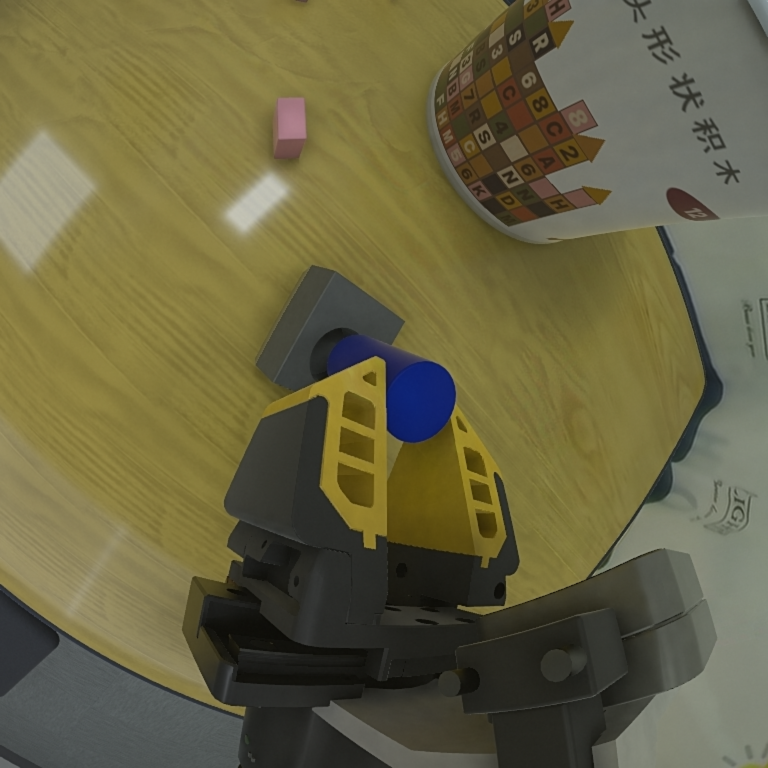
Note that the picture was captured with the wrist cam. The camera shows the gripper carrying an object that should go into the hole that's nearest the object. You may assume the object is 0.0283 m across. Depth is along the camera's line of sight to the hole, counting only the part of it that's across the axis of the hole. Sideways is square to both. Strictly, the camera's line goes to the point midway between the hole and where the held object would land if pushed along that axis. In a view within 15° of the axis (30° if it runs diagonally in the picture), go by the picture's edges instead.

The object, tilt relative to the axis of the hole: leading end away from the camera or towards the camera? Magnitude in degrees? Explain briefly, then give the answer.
If it were straight, the object would be seen about 39° from end-on
It's seen about 26° from end-on
Its tail end leans 39 - 26 = 13° towards the camera, so its leading end points away from the camera
=> 13° away

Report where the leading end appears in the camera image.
[355, 364]

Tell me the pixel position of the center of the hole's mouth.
[338, 359]

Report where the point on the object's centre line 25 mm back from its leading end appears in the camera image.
[379, 378]

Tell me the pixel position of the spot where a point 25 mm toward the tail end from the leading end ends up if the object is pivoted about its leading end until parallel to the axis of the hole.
[388, 385]

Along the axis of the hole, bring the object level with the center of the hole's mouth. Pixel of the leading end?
[340, 355]
